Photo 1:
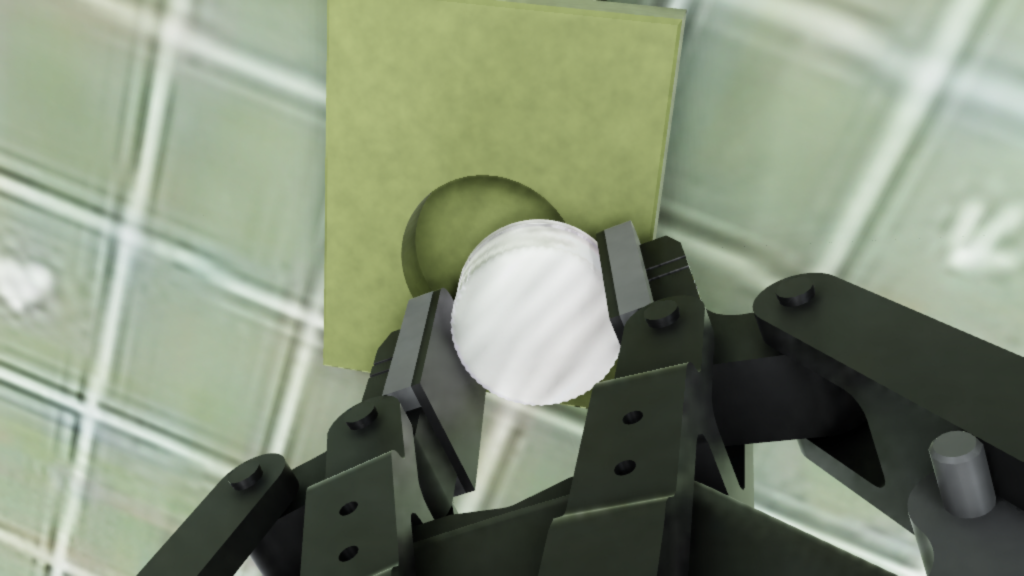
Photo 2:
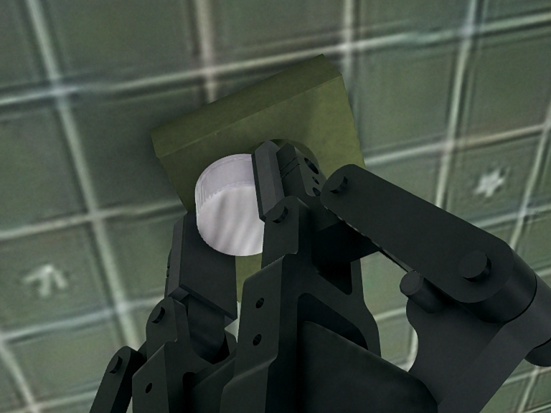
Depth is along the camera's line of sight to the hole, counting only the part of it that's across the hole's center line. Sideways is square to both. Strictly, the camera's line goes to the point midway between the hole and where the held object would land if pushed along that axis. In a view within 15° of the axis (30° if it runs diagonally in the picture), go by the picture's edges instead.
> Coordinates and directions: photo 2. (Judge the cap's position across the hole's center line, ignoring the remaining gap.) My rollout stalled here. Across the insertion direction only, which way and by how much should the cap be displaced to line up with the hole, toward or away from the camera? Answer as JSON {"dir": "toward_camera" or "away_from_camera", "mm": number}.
{"dir": "away_from_camera", "mm": 4}

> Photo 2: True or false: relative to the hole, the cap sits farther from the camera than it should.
False

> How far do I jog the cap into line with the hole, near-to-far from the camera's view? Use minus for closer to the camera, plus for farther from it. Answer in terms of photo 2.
+4 mm

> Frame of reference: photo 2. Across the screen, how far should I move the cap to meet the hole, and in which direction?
11 mm to the right

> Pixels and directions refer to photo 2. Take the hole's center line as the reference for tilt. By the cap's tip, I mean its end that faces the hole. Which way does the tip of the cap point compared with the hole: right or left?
Right
